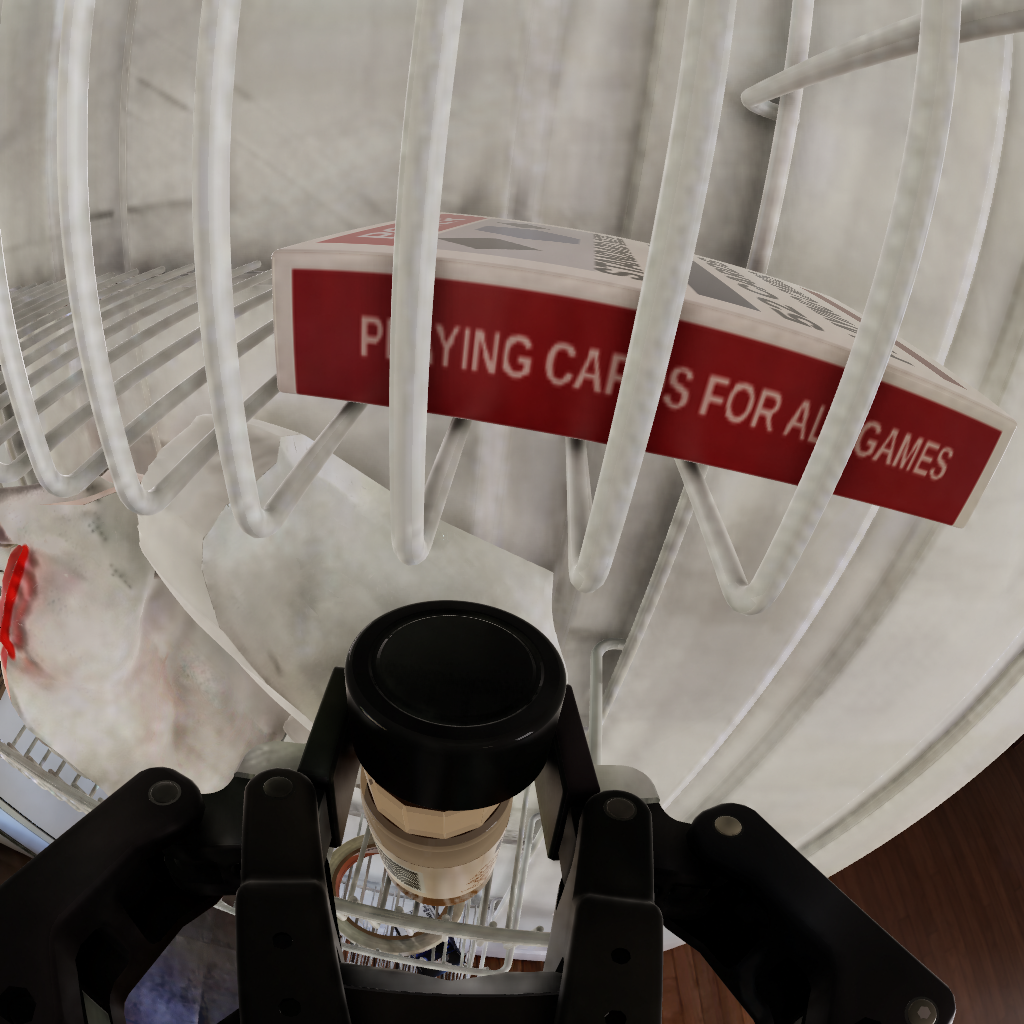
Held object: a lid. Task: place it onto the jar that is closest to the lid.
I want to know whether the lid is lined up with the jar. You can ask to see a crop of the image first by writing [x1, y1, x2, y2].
[310, 620, 600, 910]
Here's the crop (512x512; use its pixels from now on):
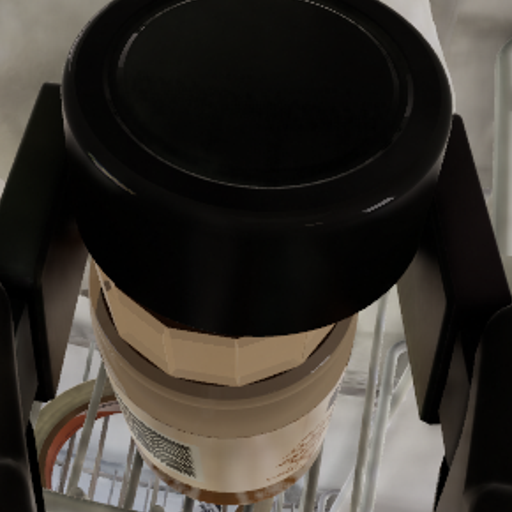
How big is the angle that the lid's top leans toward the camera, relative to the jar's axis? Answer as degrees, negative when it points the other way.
-10
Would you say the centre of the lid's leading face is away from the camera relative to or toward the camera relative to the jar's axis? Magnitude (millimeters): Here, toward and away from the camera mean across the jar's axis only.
toward, 3.7 mm
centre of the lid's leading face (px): x=249, y=191
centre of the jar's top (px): x=223, y=225
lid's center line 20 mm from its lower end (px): x=258, y=74
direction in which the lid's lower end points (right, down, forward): [-0.12, 0.90, 0.41]
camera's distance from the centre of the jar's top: 13.3 cm
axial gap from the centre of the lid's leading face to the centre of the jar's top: 15.9 mm
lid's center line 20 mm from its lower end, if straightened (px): x=255, y=98
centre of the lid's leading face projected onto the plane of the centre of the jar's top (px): x=246, y=248
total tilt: 10°
